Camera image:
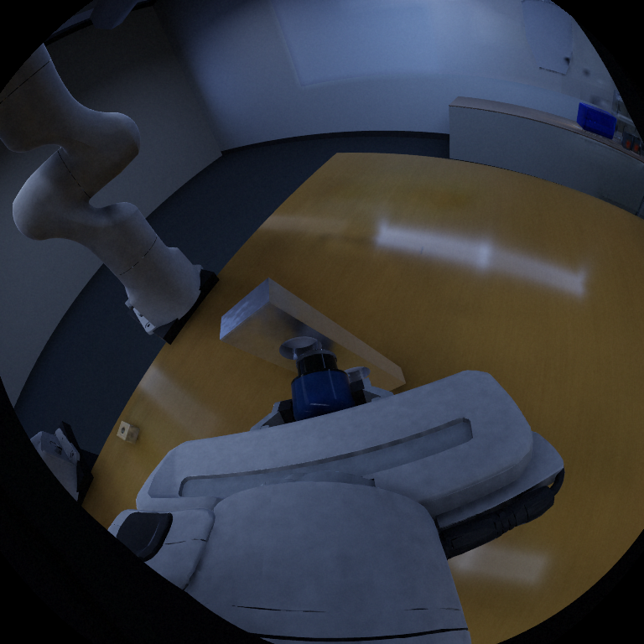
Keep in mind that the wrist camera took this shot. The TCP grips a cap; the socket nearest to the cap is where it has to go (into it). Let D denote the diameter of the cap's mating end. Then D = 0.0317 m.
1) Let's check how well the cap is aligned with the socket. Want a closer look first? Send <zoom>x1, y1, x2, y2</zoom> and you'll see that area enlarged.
<zoom>240, 310, 370, 440</zoom>
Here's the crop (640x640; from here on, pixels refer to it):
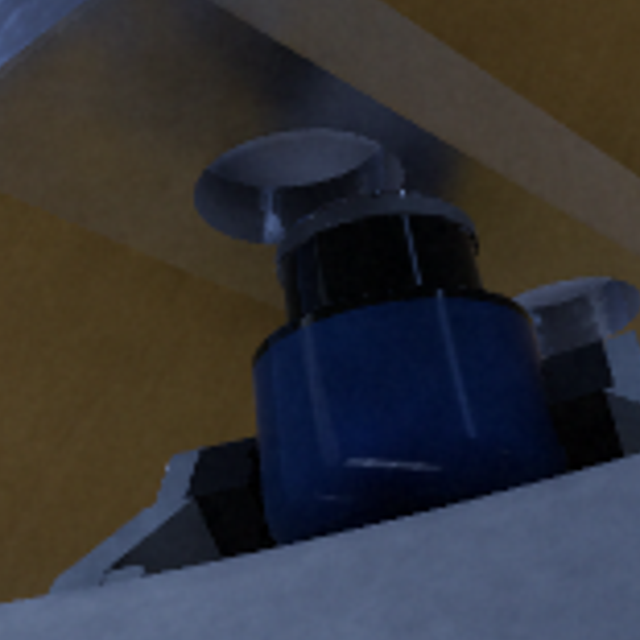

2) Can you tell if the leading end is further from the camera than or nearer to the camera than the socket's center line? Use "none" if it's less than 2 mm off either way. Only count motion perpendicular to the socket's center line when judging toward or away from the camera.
further

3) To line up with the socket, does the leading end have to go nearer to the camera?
yes
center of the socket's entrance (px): [298, 190]
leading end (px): [373, 238]
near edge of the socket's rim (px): [287, 131]
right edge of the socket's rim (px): [403, 175]
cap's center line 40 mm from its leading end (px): [415, 478]
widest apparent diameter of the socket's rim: 211 px
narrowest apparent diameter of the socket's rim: 112 px
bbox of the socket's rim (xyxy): [193, 129, 402, 244]
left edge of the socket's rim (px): [194, 205]
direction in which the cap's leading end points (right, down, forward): [-0.16, -0.80, 0.58]
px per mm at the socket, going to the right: 6.5
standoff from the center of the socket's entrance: 6.2 mm
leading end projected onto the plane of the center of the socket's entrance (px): [368, 204]
